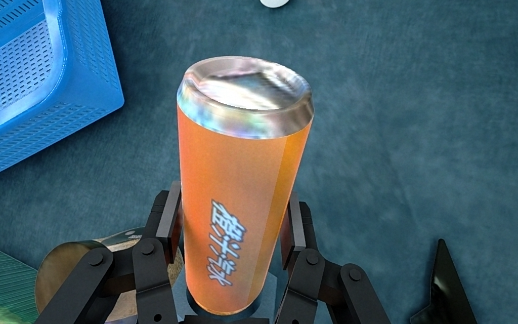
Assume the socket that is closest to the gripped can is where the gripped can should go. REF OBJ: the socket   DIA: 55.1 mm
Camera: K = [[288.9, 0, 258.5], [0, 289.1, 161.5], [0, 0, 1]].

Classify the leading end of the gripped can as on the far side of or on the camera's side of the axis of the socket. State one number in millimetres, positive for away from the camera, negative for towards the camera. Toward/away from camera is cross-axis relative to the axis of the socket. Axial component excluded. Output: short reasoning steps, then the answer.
Leading end at (225, 278), socket at (225, 289)
Gap along the axis ≈ 10.3 mm
Pushed straight in, it lands at (224, 289)
Its miss has a component of 0.3 px towards the camera
Scale that way ≈ 1.12 px/mm
Offset = 0.3 / 1.12 = 0.3 mm
=> -0.3

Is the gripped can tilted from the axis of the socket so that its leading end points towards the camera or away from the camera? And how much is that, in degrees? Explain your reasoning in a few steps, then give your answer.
Leading end at (225, 278)
50 mm back along its center line: (230, 236)
If it were straight, that would be at (231, 219)
The difference has a component of 14.0 px towards the camera
At about 0.99 px/mm, that's 14.0 / 0.99 = 14.1 mm
Its rear end leans asin(14.1 / 50) = 16° that way, so its leading end points away from the camera
=> away, 16°
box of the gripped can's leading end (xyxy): [189, 247, 260, 315]
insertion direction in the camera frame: [-0.13, 0.91, 0.39]
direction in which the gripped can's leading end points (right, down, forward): [-0.14, 0.76, 0.64]
